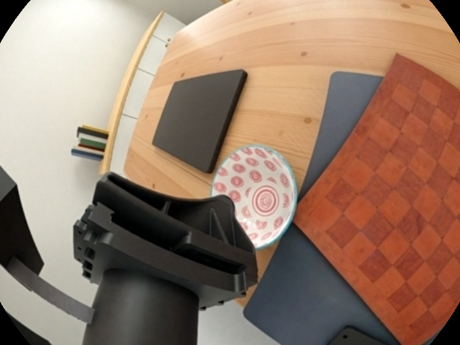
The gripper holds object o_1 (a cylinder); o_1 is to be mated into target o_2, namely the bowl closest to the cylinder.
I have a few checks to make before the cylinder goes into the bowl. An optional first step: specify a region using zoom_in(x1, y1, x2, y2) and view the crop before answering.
zoom_in(110, 115, 340, 345)
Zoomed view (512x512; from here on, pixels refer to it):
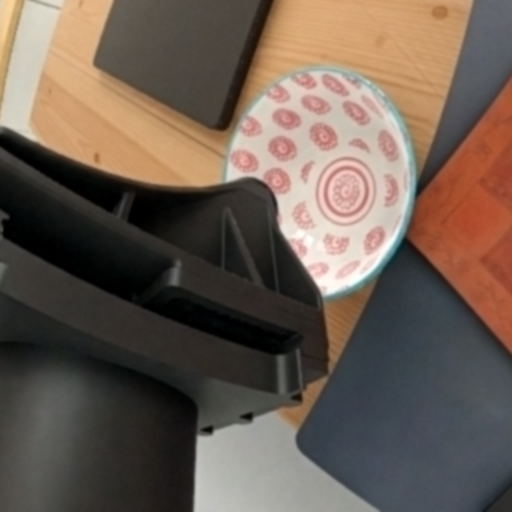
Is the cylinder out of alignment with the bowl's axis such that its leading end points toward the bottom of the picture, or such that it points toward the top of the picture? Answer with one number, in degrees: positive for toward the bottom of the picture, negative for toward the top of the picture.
-15
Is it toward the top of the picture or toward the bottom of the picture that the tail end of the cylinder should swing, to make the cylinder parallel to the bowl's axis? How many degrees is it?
Up, 15°
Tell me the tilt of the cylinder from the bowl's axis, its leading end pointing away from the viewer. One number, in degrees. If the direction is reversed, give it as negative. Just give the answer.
13
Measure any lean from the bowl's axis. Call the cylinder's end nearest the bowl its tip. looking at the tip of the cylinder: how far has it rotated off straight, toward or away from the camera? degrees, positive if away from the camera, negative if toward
+13°
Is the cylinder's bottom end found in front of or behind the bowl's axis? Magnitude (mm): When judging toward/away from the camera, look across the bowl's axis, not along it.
Behind, 10.8 mm
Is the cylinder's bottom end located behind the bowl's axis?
Yes
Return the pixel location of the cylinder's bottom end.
(252, 205)
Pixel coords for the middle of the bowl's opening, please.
(302, 182)
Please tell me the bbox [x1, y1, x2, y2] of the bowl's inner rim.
[225, 72, 409, 295]
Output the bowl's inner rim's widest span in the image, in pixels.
224 px
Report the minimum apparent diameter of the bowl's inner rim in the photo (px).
182 px
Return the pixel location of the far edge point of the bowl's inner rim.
(225, 179)
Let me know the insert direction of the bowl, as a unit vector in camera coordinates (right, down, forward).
[0.66, 0.16, 0.73]
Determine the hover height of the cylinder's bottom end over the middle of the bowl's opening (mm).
23.9 mm
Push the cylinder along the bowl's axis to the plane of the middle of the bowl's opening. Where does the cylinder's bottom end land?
(284, 206)
